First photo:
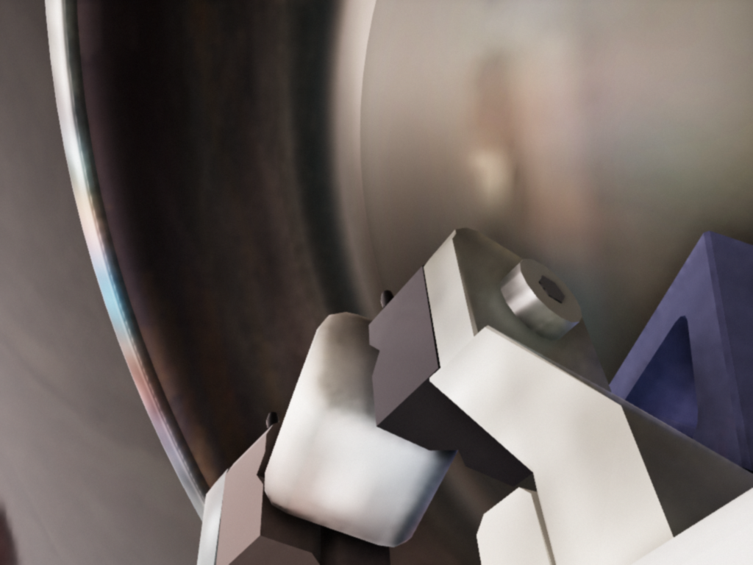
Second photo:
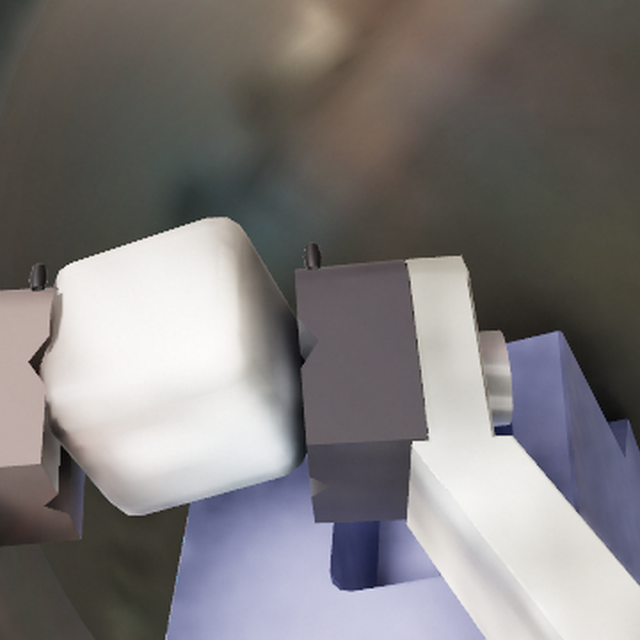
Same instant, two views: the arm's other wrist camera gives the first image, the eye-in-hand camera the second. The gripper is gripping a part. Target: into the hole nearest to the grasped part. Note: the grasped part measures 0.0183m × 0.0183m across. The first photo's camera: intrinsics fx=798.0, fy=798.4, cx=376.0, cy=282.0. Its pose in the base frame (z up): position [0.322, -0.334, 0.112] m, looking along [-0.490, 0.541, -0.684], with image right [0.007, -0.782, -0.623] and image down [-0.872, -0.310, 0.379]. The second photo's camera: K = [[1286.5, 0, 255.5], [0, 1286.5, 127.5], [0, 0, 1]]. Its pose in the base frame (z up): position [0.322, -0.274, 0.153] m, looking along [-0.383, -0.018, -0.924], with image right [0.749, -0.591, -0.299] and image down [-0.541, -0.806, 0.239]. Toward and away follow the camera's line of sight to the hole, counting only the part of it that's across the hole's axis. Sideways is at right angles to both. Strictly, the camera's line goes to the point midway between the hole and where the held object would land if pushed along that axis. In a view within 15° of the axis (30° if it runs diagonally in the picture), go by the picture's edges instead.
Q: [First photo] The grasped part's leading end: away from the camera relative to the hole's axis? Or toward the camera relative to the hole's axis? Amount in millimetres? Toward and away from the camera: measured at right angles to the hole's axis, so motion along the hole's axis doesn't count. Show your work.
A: The first photo: leading end at [441, 453], hole at [650, 422]
The second photo: leading end at [220, 426], hole at [422, 493]
Let g be the gap along the axis, d the offset away from the first photo's camera, and s the offset downward in the first photo
s ≈ 10.9 mm
In the first photo it looks 20.4 mm out along the axis: 0.95 g + 0.32 d - 0.02 s = 20.4
In the second photo it looks 14.7 mm out along the axis: 0.66 g + 0.72 d - 0.22 s = 14.7
Solving: g = 19.8 mm, d = 5.6 mm
Answer: Away, 5.6 mm
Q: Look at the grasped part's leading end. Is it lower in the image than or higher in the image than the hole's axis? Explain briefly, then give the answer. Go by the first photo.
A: Leading end at [441, 453], hole at [650, 422]
Gap along the axis ≈ 19.9 mm
Pushed straight in, it lands at [606, 511]
Its miss has a component of 98.5 px down in the image
Scale that way ≈ 9.05 px/mm
Offset = 98.5 / 9.05 = 10.9 mm
Answer: Lower
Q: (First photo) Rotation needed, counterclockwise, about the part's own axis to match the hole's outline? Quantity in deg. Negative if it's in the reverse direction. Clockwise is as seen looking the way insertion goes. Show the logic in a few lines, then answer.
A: Across its leading end, its midline runs from [415, 503] to [470, 397]
Matched to the hole, that would run from [416, 496] to [469, 404]
So it's rolled about 7° counterclockwise
Answer: -7
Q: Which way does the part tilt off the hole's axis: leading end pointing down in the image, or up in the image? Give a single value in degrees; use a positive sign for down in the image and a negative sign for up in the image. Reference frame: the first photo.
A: 0
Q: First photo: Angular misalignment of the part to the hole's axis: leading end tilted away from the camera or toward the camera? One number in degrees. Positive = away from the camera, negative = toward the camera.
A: 5
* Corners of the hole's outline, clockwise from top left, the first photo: [685, 306], [700, 430], [614, 542], [614, 416]
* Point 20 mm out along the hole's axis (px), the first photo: [476, 361]
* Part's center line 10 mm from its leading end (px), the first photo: [359, 424]
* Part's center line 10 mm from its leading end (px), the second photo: [173, 359]
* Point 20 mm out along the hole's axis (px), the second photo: [338, 364]
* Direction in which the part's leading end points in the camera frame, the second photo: [0.39, 0.71, 0.58]
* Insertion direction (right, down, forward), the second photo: [0.45, 0.73, 0.52]
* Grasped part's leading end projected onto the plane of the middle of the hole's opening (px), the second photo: [313, 548]
